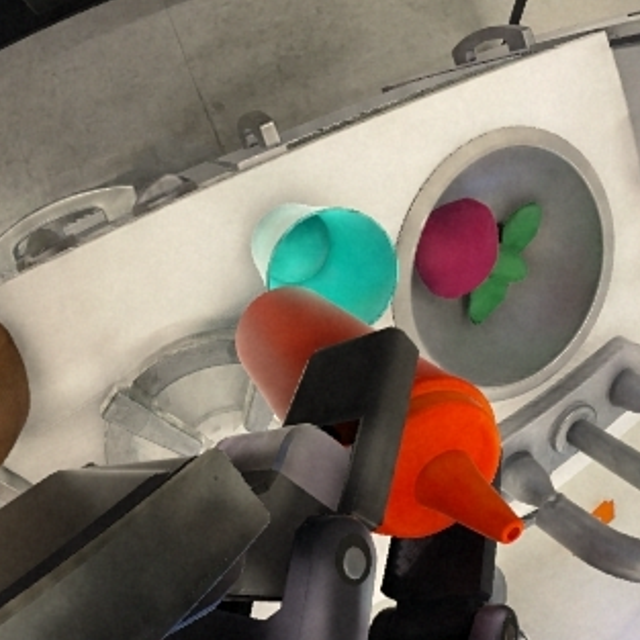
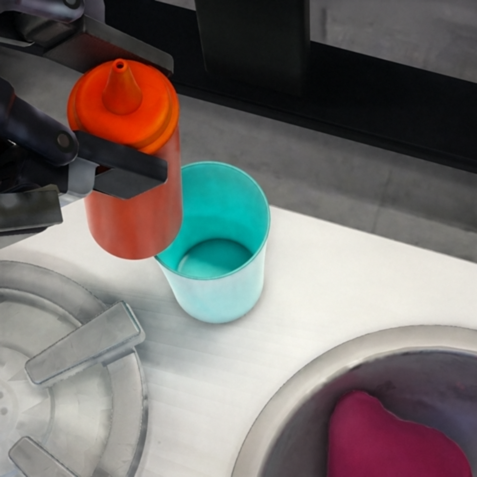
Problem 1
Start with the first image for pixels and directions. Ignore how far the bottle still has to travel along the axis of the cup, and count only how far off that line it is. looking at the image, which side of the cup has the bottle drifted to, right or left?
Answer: left

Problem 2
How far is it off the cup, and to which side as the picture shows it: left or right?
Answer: 19 mm to the left

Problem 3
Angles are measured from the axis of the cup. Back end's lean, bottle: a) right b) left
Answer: a

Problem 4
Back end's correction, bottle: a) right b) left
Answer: b

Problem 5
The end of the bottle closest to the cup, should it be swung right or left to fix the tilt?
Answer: It should be swung right.

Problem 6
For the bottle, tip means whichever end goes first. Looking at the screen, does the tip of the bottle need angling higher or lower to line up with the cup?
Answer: Higher

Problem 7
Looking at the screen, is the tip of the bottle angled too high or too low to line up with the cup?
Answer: Too low

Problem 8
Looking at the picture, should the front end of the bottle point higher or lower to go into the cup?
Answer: higher

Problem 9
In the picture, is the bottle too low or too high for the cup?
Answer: It's too low in the picture.

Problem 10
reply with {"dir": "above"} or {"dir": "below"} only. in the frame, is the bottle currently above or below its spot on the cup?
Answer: {"dir": "below"}
